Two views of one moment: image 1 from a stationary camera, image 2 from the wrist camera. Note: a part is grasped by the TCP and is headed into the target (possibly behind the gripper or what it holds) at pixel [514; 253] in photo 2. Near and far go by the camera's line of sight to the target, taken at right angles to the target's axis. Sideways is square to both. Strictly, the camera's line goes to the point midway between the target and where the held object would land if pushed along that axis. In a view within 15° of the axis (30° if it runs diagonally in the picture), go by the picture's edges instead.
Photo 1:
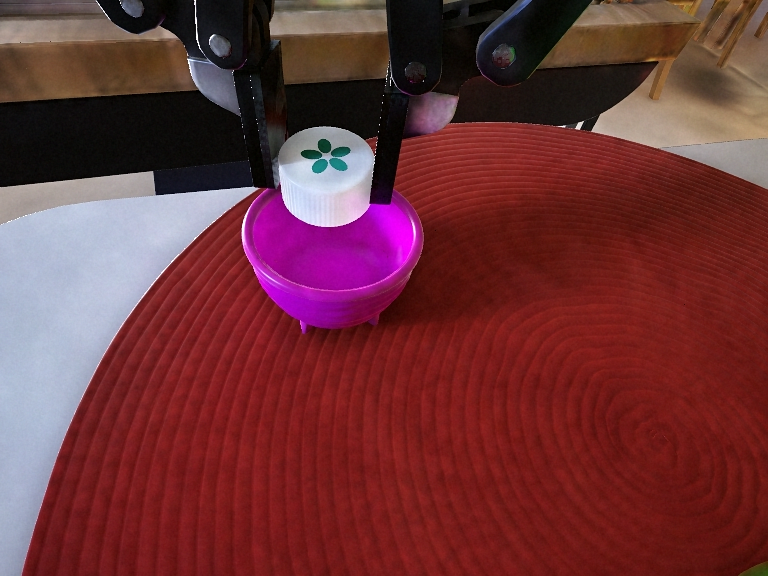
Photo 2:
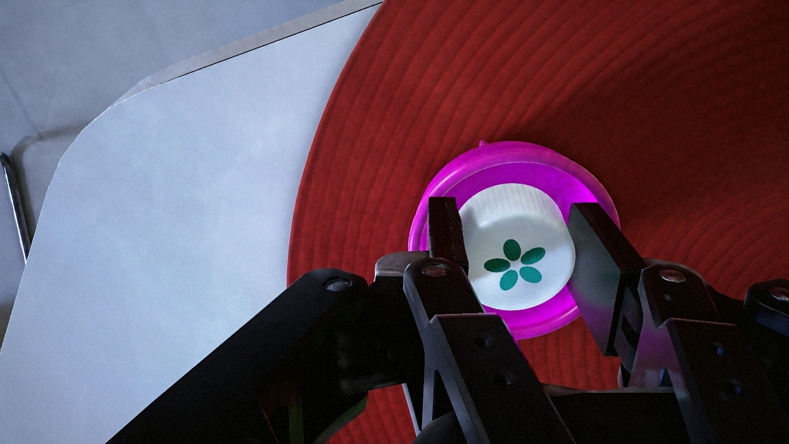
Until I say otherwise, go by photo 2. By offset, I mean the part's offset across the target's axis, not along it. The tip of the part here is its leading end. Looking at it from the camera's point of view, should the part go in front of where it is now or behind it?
behind

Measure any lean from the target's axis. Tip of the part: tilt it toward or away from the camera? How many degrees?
Away, 6°

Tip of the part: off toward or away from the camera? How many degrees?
Toward, 6°

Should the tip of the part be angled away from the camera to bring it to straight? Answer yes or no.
yes

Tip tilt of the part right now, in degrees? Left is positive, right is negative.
-2°
